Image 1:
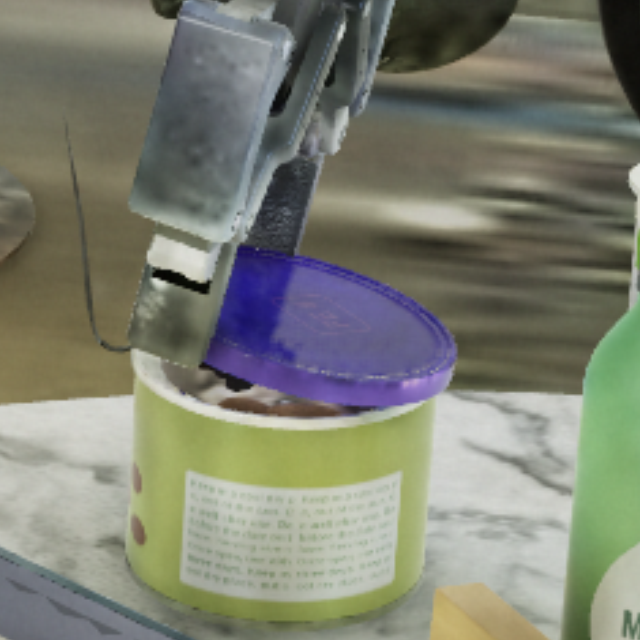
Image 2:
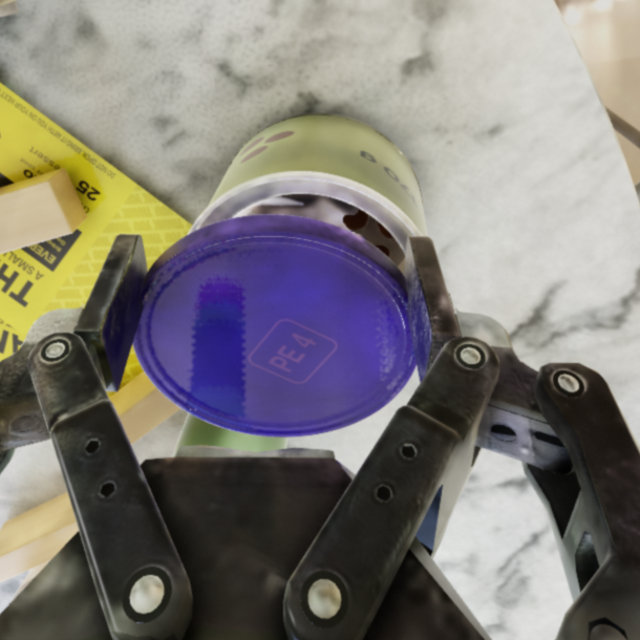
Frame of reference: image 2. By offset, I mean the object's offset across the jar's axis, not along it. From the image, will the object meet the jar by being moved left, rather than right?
No
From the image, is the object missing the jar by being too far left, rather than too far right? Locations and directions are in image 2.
Yes
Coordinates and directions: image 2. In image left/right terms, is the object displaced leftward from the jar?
Yes
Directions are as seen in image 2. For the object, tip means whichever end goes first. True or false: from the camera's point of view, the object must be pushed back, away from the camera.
False
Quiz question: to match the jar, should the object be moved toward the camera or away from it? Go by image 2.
Toward it
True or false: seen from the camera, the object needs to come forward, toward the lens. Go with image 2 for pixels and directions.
True
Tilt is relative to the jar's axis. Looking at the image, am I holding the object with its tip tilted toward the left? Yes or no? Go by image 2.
Yes
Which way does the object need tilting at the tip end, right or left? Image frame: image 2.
Right
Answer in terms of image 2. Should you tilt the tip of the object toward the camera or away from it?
away
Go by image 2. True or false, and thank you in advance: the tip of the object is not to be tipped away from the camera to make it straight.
False
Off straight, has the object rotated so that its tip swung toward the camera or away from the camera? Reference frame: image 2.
Toward the camera
